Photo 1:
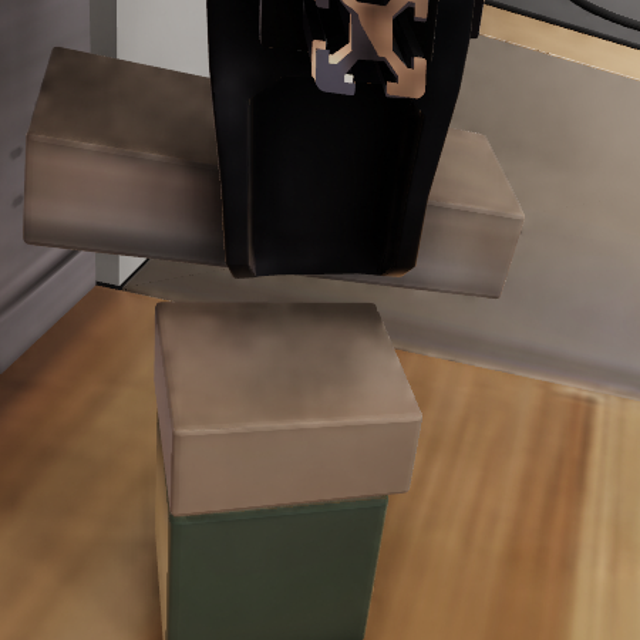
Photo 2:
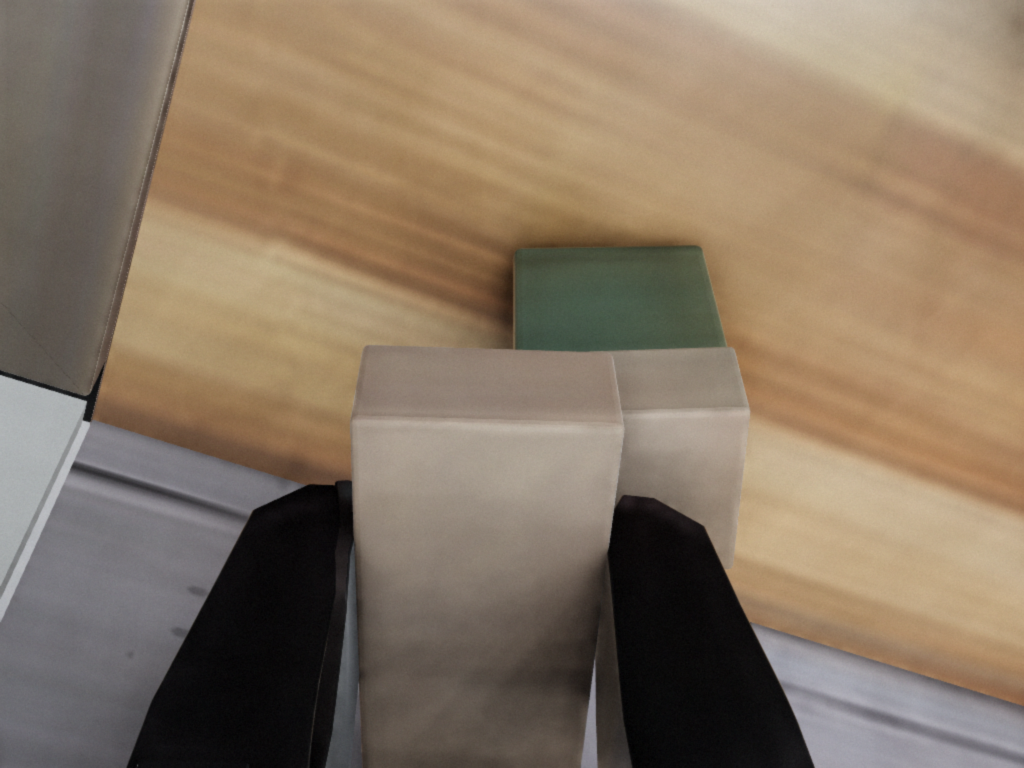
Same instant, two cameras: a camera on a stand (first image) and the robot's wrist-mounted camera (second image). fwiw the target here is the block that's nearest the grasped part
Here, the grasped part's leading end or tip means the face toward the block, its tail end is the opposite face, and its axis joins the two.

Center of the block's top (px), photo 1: [288, 357]
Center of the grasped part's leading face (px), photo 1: [283, 226]
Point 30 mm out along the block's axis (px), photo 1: [307, 154]
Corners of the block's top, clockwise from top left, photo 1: [153, 298], [377, 300], [426, 417], [170, 432]
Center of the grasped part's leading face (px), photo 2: [479, 543]
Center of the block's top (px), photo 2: [633, 498]
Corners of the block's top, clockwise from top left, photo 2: [519, 415], [754, 409], [735, 572], [526, 577]
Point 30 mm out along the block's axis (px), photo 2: [655, 682]
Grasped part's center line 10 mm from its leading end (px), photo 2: [478, 599]
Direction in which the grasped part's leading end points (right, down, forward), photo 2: [-0.02, -0.56, 0.83]
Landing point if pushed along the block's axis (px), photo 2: [481, 493]
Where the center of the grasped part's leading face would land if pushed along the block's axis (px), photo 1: [278, 279]
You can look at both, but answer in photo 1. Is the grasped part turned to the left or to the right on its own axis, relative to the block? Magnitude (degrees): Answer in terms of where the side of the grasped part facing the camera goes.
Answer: 5° left
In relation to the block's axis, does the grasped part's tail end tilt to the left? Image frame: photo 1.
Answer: No
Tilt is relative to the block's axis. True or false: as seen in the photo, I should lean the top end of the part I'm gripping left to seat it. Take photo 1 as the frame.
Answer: True
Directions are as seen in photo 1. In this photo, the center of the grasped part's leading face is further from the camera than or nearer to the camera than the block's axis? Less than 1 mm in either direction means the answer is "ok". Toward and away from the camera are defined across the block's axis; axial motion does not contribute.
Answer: Further
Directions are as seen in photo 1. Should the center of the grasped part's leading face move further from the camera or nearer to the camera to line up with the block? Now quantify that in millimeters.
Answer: 20.4 mm nearer
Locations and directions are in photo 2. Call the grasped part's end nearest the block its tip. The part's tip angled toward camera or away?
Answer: away
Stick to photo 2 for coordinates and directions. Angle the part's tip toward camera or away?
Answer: toward
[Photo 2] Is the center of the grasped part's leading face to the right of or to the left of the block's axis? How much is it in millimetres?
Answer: 20.4 mm left
